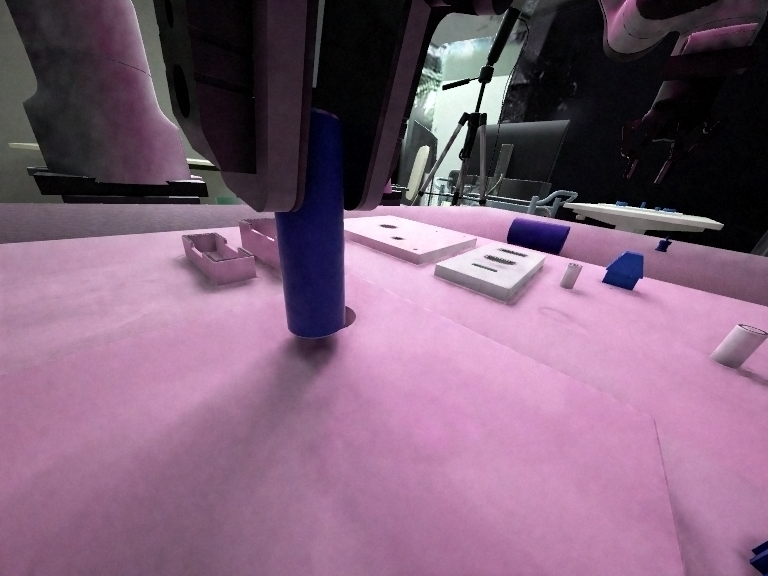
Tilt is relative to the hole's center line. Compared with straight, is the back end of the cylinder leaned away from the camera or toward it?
Away from the camera
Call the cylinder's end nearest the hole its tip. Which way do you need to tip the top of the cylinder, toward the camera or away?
toward
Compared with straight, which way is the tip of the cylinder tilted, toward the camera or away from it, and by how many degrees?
Toward the camera, 4°
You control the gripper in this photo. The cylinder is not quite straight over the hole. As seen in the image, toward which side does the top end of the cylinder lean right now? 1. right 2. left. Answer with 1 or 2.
2
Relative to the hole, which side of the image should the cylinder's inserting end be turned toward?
Left
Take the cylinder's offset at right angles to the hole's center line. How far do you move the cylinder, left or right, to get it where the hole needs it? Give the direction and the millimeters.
4.0 mm right
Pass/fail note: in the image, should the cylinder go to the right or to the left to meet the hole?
To the right
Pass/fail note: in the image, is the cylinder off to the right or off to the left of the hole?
Off to the left
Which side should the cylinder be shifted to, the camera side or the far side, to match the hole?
The far side, 11.0 mm.
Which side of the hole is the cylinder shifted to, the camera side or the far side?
The camera side, 11.0 mm.
